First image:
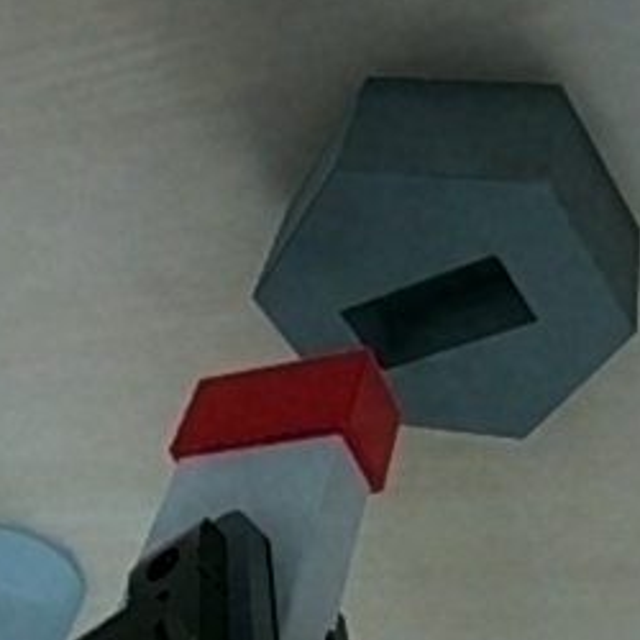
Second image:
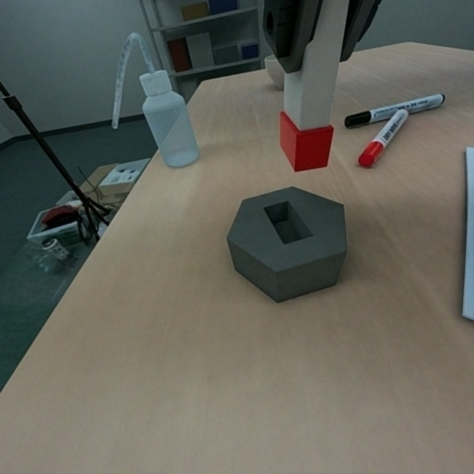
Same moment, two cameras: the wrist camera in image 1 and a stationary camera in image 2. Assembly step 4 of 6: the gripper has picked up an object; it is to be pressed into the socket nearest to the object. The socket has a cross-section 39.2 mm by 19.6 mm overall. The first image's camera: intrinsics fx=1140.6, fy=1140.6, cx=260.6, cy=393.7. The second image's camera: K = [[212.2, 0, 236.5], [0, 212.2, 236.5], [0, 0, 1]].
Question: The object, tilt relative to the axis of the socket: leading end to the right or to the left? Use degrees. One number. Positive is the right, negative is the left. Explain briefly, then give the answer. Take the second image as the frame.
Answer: Leading end at (301, 155)
30 mm back along its center line: (305, 99)
If it were straight, that would be at (304, 99)
The difference has a component of 0.7 px to the right
At about 2.04 px/mm, that's 0.7 / 2.04 = 0.3 mm
Its tail end leans asin(0.3 / 30) = 1° that way, so its leading end points to the left
So: -1
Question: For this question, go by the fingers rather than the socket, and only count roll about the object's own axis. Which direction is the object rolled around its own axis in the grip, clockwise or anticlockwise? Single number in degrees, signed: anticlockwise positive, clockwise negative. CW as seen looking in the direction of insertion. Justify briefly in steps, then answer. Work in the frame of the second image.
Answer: Across its leading end, its midline runs from (286, 157) to (316, 152)
Square in the fingers, that would run from (287, 159) to (314, 151)
So it's rolled about 13° clockwise
So: -13
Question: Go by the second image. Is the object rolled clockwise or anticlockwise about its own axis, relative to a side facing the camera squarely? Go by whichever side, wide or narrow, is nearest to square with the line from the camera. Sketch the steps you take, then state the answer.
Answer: Across its leading end, its midline runs from (286, 157) to (316, 152)
Square to the camera, that would run from (286, 155) to (316, 154)
So it's rolled about 18° anticlockwise
So: Anticlockwise
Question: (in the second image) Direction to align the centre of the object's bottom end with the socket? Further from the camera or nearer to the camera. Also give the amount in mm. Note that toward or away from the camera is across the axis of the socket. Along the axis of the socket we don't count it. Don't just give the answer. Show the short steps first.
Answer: The second image: leading end at (301, 155), socket at (286, 220)
The first image: leading end at (299, 395), socket at (436, 316)
Let g be the gap along the axis, d the offset away from the second image's camera, and s the offset to the right in the second image
s ≈ 7.7 mm
In the second image it looks 40.1 mm out along the axis: 0.74 g + 0.67 d - 0.02 s = 40.1
In the first image it looks -22.9 mm across the axis (right is positive): -0.97 d - 0.23 s = -22.9
Solving: g = 34.7 mm, d = 21.8 mm
So: Nearer, 21.8 mm
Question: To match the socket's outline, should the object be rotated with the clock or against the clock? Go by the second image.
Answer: against
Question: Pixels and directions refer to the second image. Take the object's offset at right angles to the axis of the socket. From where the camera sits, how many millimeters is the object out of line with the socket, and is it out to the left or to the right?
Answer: 7.7 mm, to the right
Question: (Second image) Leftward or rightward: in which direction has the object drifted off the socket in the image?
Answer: Rightward
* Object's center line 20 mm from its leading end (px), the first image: (274, 468)
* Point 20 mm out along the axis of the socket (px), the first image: (422, 378)
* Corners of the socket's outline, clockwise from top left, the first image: (338, 311), (496, 253), (539, 320), (383, 371)
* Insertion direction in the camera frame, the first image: [0.25, -0.69, 0.68]
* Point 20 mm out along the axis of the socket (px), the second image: (286, 195)
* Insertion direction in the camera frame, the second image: [0.15, 0.69, 0.71]
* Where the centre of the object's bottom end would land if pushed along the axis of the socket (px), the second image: (298, 200)
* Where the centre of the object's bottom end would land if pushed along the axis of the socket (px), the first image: (334, 286)
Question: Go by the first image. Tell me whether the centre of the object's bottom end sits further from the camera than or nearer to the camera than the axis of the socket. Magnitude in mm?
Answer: Nearer, 0.9 mm
